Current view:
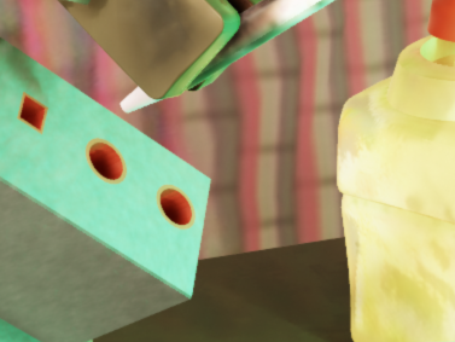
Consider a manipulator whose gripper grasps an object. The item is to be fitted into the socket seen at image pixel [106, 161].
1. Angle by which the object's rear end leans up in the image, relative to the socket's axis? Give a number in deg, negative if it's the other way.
4
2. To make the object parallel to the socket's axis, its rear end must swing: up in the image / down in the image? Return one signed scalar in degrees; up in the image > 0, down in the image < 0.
-4
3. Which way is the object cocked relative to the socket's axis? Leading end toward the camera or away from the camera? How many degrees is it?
12 degrees toward
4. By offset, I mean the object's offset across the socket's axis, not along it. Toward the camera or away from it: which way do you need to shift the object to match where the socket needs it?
Away
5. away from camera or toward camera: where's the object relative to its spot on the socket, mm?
toward camera, 3.0 mm
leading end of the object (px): (124, 107)
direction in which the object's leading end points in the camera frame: [-0.78, 0.47, 0.41]
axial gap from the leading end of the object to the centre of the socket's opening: 12.8 mm
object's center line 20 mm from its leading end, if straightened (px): (197, 70)
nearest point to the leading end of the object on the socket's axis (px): (151, 139)
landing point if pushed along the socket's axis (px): (79, 130)
